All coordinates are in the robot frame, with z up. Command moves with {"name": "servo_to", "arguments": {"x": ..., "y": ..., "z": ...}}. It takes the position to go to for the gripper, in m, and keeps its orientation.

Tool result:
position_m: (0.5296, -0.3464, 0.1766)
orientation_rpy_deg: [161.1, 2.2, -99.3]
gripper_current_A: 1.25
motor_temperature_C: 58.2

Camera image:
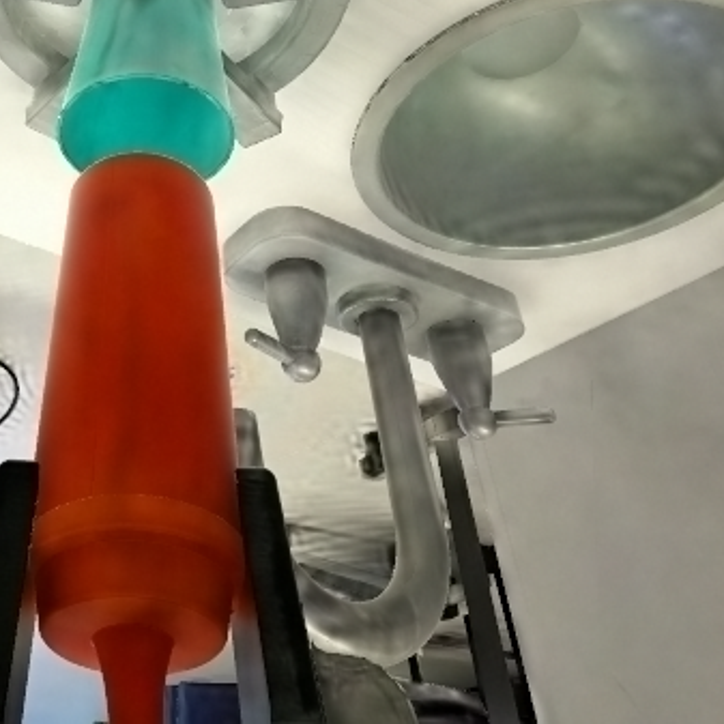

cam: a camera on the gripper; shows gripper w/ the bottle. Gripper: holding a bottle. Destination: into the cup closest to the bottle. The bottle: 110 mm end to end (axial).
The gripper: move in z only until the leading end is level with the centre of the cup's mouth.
{"name": "servo_to", "arguments": {"x": 0.5296, "y": -0.3464, "z": 0.1504}}
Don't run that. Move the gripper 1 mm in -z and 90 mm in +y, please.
{"name": "servo_to", "arguments": {"x": 0.5296, "y": -0.2564, "z": 0.1756}}
